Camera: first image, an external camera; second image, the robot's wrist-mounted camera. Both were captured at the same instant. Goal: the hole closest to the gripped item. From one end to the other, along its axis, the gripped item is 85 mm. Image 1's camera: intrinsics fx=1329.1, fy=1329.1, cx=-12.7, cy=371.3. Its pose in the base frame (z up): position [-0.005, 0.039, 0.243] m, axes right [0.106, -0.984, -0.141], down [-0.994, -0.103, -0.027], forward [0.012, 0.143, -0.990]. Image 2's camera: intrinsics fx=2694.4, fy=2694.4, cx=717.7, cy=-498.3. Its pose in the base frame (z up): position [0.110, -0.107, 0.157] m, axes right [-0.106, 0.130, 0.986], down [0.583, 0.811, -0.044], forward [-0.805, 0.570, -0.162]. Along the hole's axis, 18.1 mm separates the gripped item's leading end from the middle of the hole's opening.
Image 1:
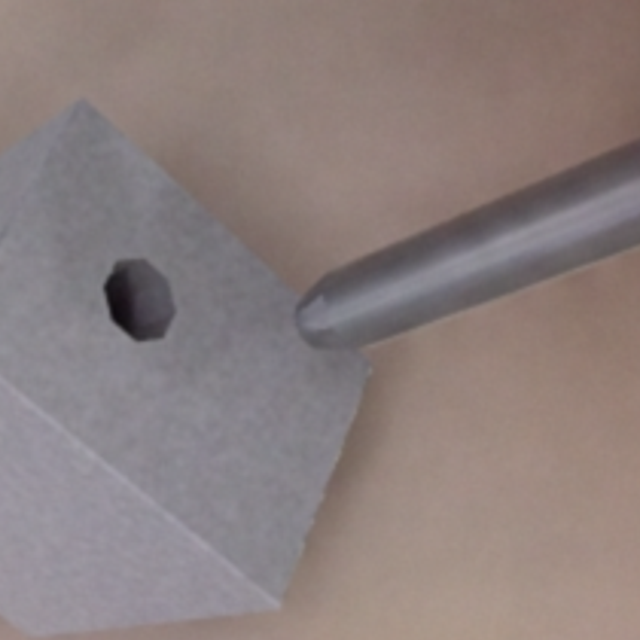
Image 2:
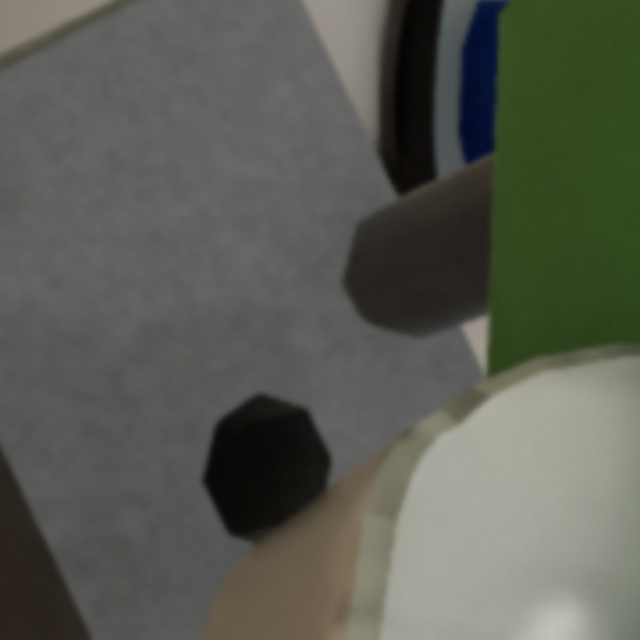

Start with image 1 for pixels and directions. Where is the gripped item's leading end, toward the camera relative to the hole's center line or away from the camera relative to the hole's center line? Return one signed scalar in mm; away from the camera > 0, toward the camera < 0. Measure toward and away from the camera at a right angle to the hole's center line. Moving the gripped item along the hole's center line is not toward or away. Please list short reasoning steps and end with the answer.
Image 1: leading end at (308, 325), hole at (140, 299)
Image 2: leading end at (379, 280), hole at (268, 470)
Let g be the gap along the axis, d the offset away from image 1's camera, and s the offset downward in image 1
s ≈ 9.1 mm
In image 1 it looks 14.2 mm out along the axis: 0.66 g + 0.75 d - 0.04 s = 14.2
In image 2 it looks 8.5 mm out along the axis: 0.52 g - 0.83 d + 0.21 s = 8.5
Solving: g = 18.2 mm, d = 3.4 mm
=> 3.4

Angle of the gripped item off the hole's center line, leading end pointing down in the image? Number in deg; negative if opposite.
1

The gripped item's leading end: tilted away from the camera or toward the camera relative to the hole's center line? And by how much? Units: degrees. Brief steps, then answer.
If it were straight, the gripped item would be seen about 47° from end-on
It's seen about 58° from end-on
Its back end leans 58 - 47 = 11° away from the camera, so its leading end points toward the camera
=> Toward, 11°
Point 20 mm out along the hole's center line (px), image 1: (264, 244)
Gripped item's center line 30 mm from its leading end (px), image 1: (596, 210)
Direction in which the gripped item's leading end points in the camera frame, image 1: [-0.64, 0.30, 0.71]
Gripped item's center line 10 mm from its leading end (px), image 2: (443, 253)
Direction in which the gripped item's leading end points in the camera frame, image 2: [-0.48, 0.39, 0.79]
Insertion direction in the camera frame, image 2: [-0.64, 0.36, 0.68]
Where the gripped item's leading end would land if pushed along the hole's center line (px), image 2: (231, 324)
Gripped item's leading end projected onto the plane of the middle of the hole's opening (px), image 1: (193, 367)
